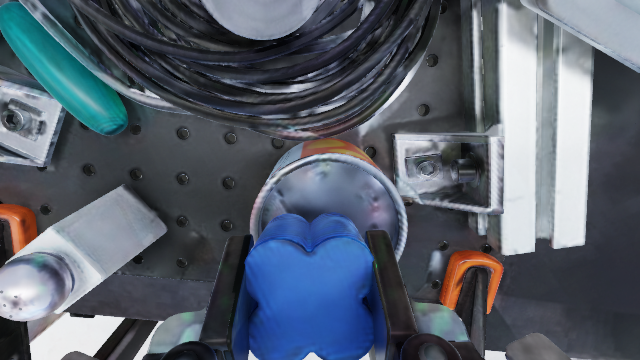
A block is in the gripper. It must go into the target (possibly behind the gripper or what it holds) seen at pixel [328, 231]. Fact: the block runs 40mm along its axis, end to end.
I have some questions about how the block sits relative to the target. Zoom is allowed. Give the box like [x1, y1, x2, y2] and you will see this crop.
[150, 40, 470, 360]
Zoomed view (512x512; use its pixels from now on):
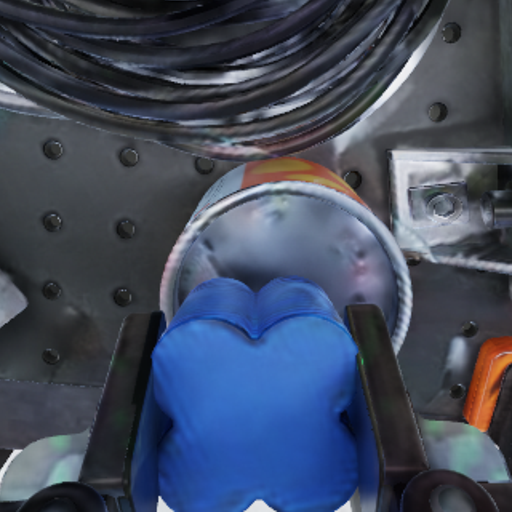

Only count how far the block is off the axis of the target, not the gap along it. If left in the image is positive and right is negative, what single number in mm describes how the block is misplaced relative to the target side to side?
+7.7 mm

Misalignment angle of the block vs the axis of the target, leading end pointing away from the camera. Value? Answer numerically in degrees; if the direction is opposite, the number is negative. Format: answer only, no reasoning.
+10

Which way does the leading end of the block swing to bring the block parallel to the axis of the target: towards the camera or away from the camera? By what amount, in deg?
10 degrees towards

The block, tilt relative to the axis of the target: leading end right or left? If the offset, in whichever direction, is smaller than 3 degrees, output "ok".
ok

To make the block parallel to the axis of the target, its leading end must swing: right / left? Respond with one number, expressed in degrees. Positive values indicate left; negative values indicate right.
-1

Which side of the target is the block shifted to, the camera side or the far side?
The far side, 7.9 mm.

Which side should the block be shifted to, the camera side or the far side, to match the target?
The camera side, 7.9 mm.
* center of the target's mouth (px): (286,306)
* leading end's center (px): (257,350)
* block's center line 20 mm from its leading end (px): (257,379)
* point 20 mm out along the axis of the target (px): (290,342)
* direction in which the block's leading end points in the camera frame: [-0.02, -0.07, 1.00]
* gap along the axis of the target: 0.79 cm
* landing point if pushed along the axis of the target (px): (257,336)
